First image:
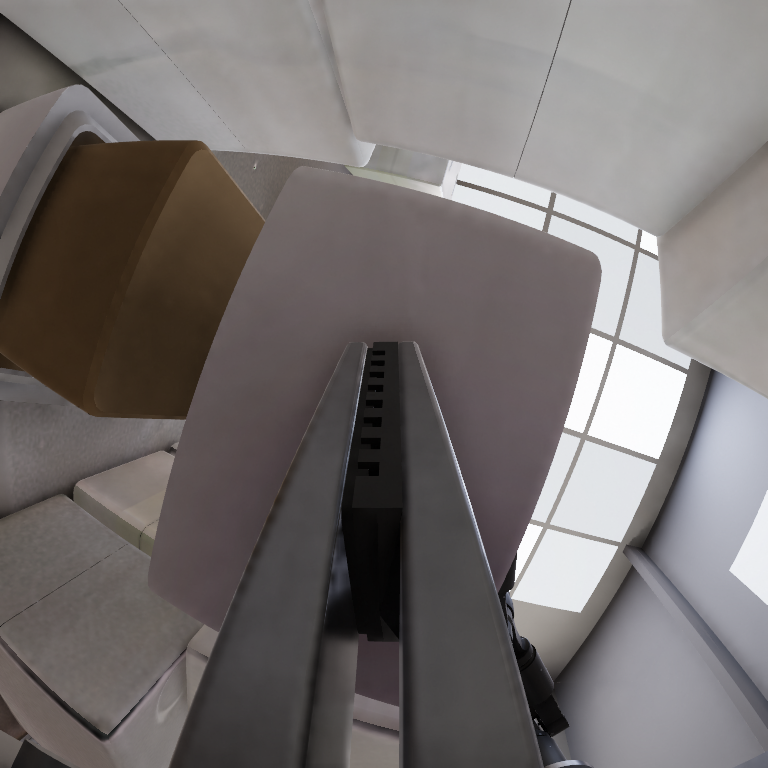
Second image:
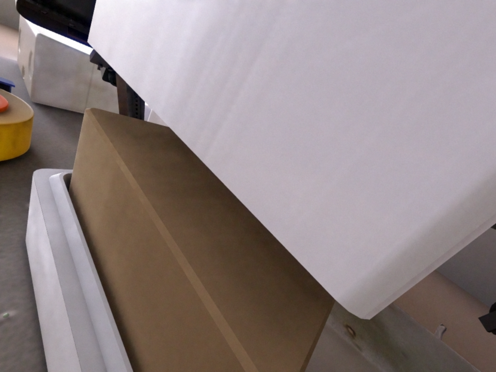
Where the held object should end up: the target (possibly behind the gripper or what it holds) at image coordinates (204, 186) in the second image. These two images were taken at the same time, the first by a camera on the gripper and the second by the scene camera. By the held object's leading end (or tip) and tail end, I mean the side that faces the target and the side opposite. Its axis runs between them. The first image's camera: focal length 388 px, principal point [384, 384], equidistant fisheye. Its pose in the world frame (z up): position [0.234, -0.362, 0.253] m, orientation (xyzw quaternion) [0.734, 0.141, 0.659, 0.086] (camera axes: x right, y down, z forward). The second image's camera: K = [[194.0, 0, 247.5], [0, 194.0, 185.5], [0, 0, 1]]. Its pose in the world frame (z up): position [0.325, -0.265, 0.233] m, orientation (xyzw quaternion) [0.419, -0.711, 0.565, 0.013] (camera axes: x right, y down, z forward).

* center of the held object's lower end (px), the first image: [322, 405]
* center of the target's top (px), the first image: [264, 337]
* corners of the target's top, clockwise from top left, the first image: [201, 134], [336, 310], [297, 421], [84, 416]
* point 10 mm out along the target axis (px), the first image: [283, 343]
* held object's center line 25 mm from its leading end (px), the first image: [370, 423]
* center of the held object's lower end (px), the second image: [229, 133]
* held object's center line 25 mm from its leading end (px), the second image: [247, 100]
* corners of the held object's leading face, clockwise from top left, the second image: [84, 38], [206, 100], [379, 231], [371, 337]
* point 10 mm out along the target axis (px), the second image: [211, 174]
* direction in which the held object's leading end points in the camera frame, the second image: [-0.51, 0.79, 0.34]
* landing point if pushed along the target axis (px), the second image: [210, 170]
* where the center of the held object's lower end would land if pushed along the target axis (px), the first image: [266, 384]
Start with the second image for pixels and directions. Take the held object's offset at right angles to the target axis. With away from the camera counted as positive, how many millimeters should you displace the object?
-29.7 mm
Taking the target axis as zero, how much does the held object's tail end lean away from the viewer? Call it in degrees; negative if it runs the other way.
1
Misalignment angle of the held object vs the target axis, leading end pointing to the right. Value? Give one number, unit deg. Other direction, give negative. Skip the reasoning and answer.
-1
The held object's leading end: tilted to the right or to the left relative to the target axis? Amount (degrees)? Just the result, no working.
left, 1 deg
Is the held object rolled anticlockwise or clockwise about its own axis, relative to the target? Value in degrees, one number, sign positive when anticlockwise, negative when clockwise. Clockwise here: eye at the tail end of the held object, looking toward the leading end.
0
